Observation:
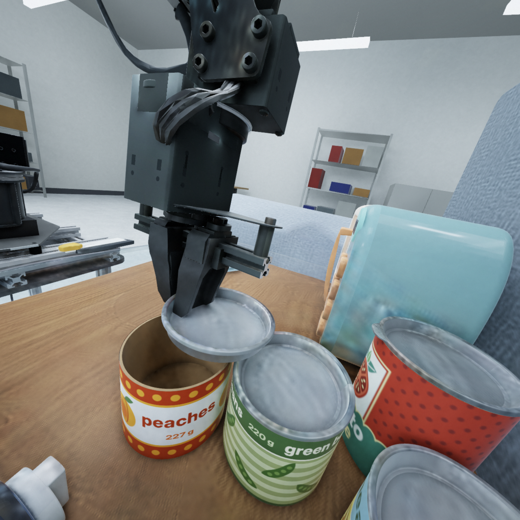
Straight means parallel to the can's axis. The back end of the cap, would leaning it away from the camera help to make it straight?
No

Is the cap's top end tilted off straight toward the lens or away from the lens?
Away from the lens, 2 degrees.

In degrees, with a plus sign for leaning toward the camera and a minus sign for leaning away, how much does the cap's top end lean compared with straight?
-2°

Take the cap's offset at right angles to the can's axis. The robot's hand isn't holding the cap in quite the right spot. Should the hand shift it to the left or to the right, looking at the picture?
It should shift it to the left.

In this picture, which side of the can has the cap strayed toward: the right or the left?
It has strayed toward the right.

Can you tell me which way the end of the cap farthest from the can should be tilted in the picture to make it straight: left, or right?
Left
